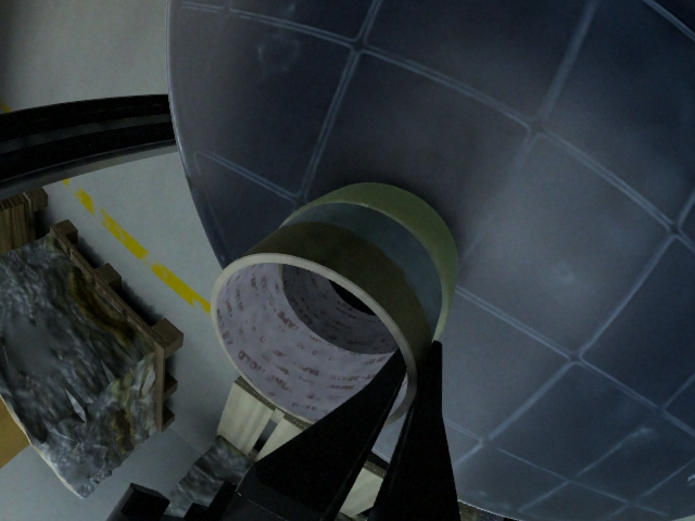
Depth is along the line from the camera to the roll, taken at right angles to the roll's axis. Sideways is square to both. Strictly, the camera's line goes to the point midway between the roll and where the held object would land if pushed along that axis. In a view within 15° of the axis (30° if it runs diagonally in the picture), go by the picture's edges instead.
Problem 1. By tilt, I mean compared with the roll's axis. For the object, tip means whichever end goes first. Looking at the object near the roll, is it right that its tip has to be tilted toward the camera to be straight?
No
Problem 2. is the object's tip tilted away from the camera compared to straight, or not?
no
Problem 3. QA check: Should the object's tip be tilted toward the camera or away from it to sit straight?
The tip should be tilted 5° away from the camera.
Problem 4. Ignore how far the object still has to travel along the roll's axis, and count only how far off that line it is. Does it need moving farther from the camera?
Yes.
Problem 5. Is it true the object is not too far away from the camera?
Yes
